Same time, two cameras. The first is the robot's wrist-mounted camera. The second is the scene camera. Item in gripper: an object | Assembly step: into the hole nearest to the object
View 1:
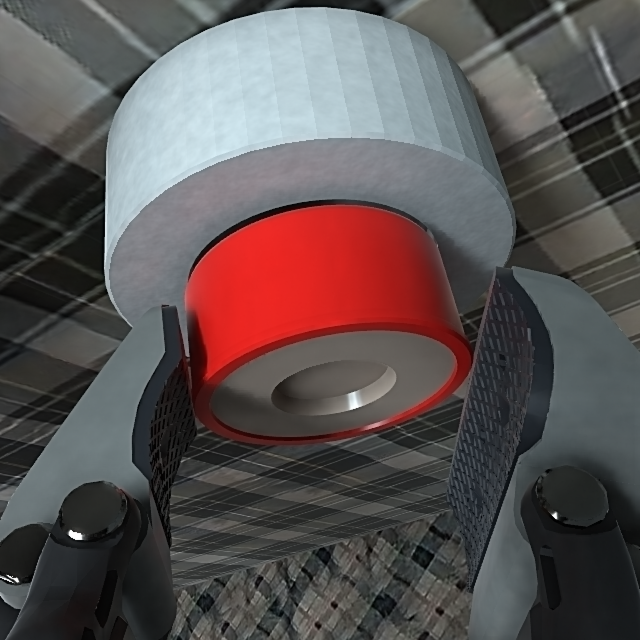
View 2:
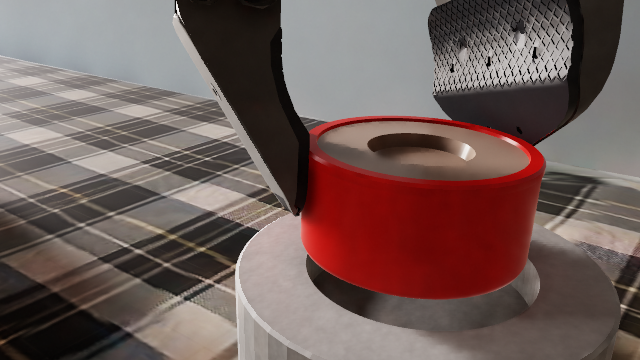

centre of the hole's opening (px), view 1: (315, 280)
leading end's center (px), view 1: (313, 283)
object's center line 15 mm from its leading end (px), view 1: (326, 348)
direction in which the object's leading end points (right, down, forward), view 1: [-0.17, -0.86, 0.49]
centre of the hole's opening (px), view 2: (419, 263)
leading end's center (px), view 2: (410, 244)
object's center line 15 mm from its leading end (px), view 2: (416, 184)
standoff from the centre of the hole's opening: 3.2 mm
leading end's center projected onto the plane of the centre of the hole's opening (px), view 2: (409, 256)
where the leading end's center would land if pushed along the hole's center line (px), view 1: (311, 270)
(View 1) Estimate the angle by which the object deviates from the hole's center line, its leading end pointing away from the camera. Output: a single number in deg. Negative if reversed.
0
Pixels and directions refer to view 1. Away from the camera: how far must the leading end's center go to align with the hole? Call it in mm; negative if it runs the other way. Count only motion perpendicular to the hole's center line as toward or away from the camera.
3.9
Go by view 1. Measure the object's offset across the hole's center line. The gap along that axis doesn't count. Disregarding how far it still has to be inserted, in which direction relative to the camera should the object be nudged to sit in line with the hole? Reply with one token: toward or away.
away
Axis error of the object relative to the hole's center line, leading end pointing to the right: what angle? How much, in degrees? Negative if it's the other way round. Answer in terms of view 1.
-2
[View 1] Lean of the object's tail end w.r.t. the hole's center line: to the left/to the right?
right
